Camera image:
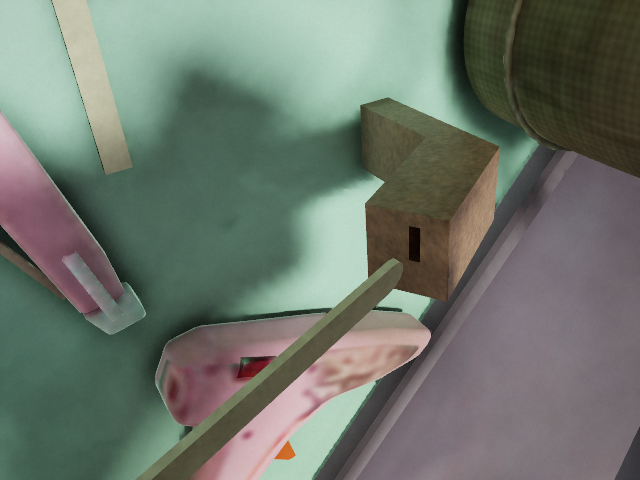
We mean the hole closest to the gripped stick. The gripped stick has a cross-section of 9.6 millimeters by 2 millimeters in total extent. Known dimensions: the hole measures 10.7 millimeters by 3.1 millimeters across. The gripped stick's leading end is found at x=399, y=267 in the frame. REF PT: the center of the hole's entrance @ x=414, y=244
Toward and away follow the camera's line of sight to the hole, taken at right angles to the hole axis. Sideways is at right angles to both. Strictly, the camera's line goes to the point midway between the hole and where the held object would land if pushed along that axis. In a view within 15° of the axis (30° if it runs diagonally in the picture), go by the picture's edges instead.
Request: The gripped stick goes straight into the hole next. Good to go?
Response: No. Tilt the gripped stick's tail end 10 deg to the right and 9 deg toward the viewer, pivoting on its leading end. Roll it 11 deg anticlockwise, as seen from its tail end. Shift the gripped stick 2.4 mm away from the viewer. Then push it straight in.
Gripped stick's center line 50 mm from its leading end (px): x=254, y=397
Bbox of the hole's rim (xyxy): [408, 226, 420, 262]
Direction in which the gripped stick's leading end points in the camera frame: [0.65, -0.49, 0.58]
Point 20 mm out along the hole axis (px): x=384, y=286
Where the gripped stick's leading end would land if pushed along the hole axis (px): x=419, y=239
